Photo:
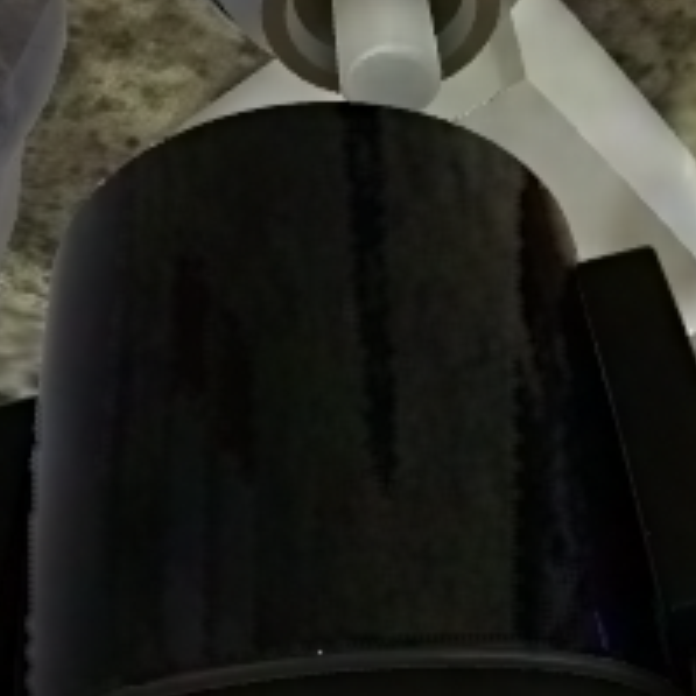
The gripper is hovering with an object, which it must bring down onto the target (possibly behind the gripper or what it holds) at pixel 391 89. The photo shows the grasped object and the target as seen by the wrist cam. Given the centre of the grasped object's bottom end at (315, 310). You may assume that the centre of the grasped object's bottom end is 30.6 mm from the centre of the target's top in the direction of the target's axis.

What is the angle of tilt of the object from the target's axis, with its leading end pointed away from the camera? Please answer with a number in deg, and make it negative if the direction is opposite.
6
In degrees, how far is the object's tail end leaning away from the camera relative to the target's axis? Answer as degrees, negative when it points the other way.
-6
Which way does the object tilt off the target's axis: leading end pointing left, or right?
left
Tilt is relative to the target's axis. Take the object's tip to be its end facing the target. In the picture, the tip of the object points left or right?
left
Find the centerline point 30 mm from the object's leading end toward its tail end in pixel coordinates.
(338, 585)
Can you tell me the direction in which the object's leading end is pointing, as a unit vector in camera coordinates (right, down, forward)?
[-0.06, -0.77, 0.64]
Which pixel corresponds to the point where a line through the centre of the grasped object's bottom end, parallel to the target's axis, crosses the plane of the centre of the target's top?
(305, 92)
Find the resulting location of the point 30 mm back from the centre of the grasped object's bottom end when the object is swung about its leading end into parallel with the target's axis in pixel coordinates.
(329, 601)
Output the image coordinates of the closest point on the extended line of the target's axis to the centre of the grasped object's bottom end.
(416, 306)
